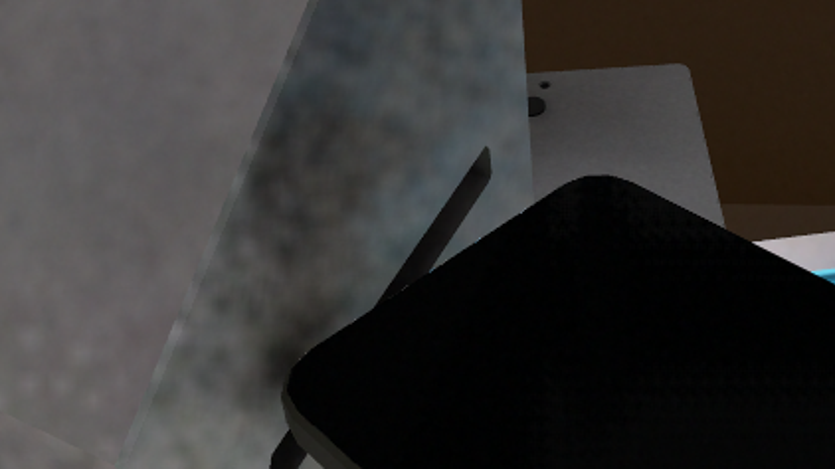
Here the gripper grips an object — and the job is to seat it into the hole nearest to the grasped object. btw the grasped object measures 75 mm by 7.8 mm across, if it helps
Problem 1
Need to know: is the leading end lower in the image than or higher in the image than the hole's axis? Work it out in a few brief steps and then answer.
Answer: Leading end at [446, 271], hole at [396, 297]
Gap along the axis ≈ 10.6 mm
Pushed straight in, it lands at [390, 253]
Its miss has a component of 39.9 px toward the top of the picture
Scale that way ≈ 5.84 px/mm
Offset = 39.9 / 5.84 = 6.8 mm
Answer: higher
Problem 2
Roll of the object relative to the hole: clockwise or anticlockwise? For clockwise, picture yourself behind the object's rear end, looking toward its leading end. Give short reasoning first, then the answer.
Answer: Across its leading end, its midline runs from [282, 379] to [578, 184]
Matched to the hole, that would run from [288, 400] to [578, 164]
So it's rolled about 8° clockwise
Answer: clockwise
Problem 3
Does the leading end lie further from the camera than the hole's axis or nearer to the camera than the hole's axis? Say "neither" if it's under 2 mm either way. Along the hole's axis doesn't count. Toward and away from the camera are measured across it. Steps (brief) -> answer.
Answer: Leading end at [446, 271], hole at [396, 297]
Gap along the axis ≈ 10.6 mm
Pushed straight in, it lands at [390, 253]
Its miss has a component of 19.4 px nearer to the camera
Scale that way ≈ 2.42 px/mm
Offset = 19.4 / 2.42 = 8.0 mm
Answer: nearer
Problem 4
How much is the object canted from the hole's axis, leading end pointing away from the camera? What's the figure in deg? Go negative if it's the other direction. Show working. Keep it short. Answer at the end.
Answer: If it were straight, the object would be seen about 68° from end-on
It's seen about 55° from end-on
Its rear end leans 68 - 55 = 13° nearer to the camera, so its leading end points further from the camera
Answer: +13
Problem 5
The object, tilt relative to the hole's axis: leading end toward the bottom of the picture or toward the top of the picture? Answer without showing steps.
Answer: up
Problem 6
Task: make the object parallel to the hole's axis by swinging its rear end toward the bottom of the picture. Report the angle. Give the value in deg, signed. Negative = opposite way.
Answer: -13
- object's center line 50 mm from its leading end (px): [699, 439]
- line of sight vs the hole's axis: 66°
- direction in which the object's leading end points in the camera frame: [-0.69, -0.40, 0.61]
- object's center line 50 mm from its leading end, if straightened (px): [750, 369]
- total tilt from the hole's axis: 19°
